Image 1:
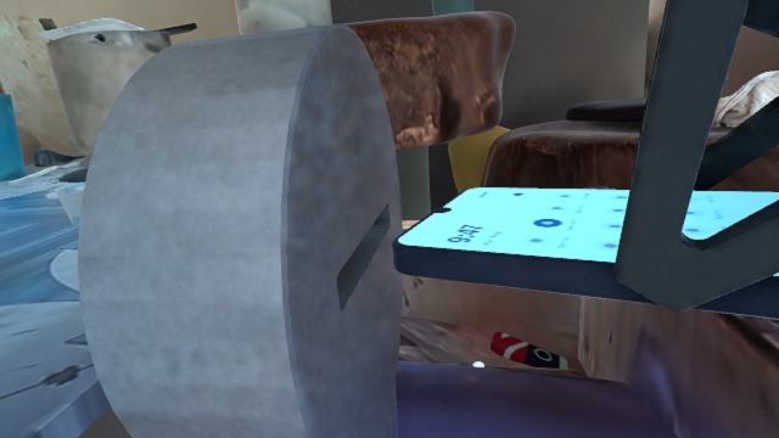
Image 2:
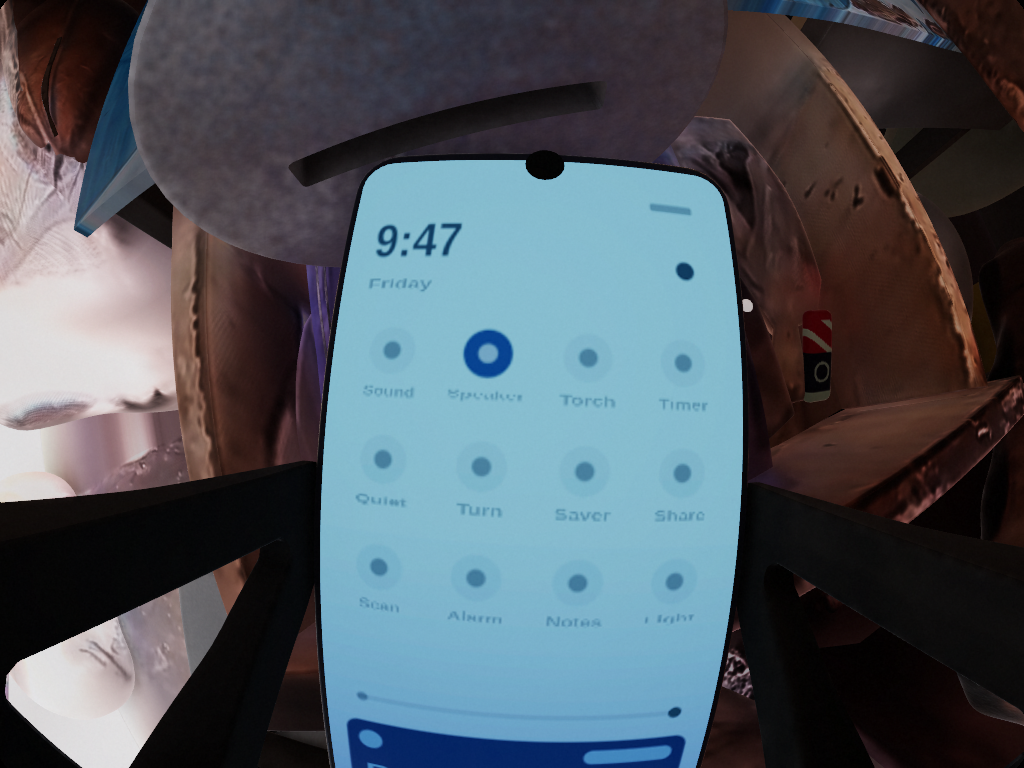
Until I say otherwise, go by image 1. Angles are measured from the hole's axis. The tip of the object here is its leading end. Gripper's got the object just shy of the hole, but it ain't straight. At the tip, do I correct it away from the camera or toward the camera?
Toward
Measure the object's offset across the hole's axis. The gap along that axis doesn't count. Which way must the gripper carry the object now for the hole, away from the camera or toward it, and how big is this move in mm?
Toward the camera, 14.3 mm.
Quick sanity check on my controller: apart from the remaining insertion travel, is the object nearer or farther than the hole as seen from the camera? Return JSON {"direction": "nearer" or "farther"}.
{"direction": "farther"}
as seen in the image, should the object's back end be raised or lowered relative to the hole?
it should be raised.
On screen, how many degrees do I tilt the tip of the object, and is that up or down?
5°, down
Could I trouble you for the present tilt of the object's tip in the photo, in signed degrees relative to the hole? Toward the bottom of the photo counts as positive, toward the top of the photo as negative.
-5°
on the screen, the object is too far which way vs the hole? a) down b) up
b
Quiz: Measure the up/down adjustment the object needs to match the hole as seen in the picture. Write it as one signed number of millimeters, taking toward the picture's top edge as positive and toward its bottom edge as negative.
-7.2 mm
